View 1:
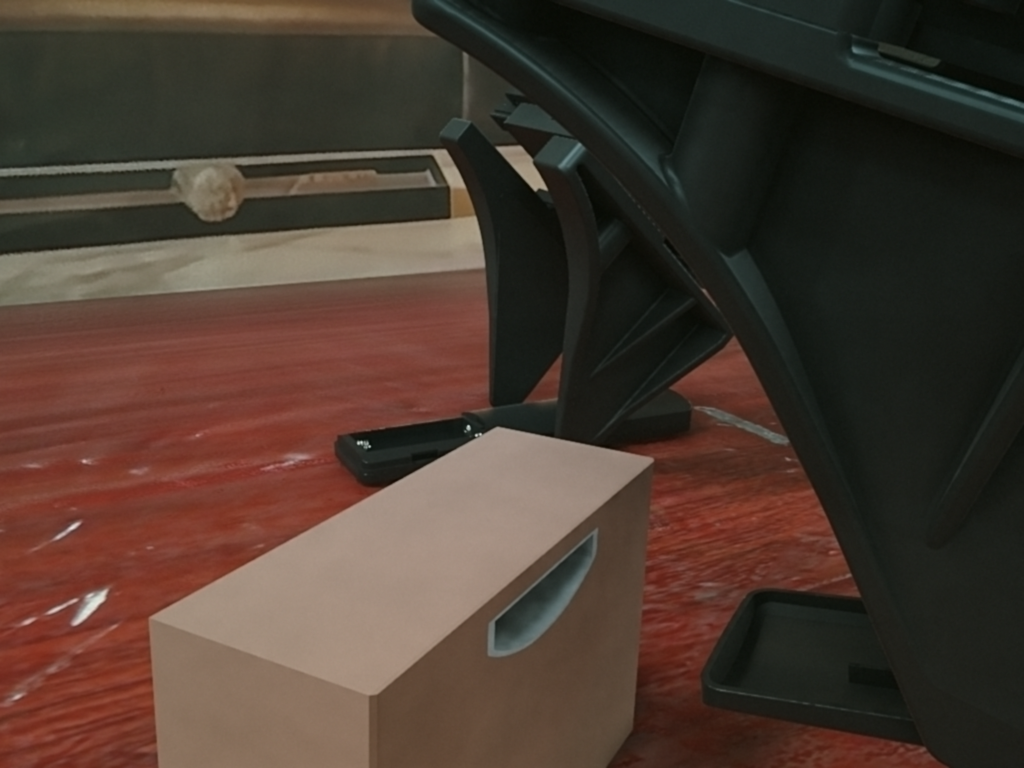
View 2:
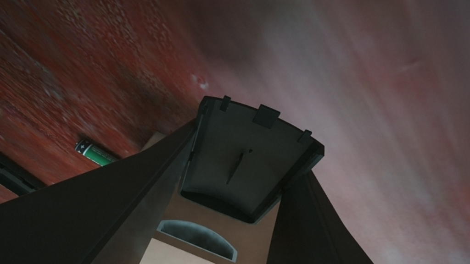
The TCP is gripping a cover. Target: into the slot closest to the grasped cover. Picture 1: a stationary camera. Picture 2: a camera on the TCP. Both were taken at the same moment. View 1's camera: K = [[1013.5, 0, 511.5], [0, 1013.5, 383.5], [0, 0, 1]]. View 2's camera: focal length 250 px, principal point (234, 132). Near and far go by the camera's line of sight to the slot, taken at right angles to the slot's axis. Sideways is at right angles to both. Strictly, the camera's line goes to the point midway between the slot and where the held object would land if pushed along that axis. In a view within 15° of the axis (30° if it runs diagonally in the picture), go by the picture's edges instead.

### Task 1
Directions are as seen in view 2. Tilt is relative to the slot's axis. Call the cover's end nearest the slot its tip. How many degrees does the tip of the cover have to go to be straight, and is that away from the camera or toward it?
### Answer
7°, toward the camera

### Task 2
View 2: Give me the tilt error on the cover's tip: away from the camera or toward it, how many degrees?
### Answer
Away from the camera, 7°
